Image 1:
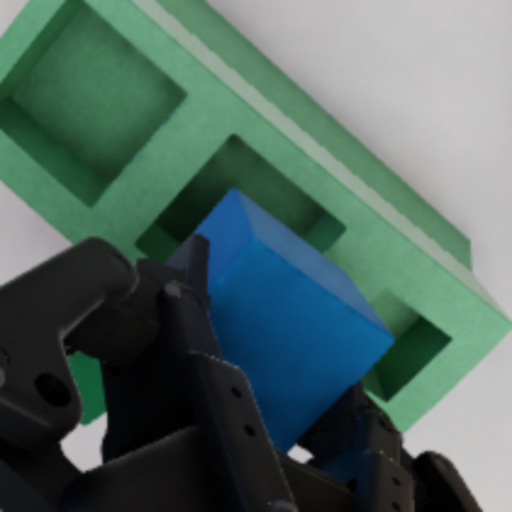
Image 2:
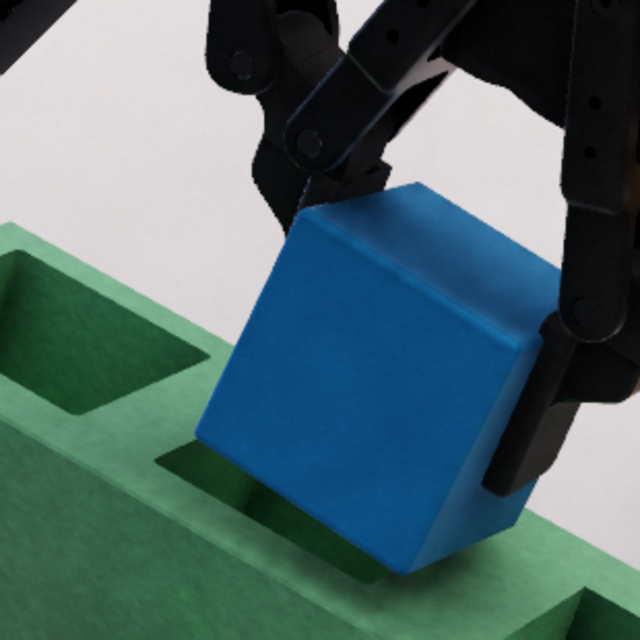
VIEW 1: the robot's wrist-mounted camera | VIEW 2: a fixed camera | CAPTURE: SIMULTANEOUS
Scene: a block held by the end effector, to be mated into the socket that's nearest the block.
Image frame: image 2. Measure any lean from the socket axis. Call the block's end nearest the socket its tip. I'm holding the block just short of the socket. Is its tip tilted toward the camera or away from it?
Toward the camera.
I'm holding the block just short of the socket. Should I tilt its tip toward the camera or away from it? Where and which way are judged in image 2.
Away from the camera.
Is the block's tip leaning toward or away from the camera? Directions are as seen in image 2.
It's leaning toward the camera.
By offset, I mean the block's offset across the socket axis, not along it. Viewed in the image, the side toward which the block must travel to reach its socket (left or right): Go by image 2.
Left
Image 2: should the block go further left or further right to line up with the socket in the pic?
further left
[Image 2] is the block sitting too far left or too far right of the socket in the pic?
too far right
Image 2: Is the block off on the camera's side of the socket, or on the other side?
the camera's side
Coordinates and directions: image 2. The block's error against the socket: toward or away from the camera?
Toward
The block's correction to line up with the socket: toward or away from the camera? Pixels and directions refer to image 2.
Away
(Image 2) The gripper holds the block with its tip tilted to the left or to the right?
The tip is tilted to the left.
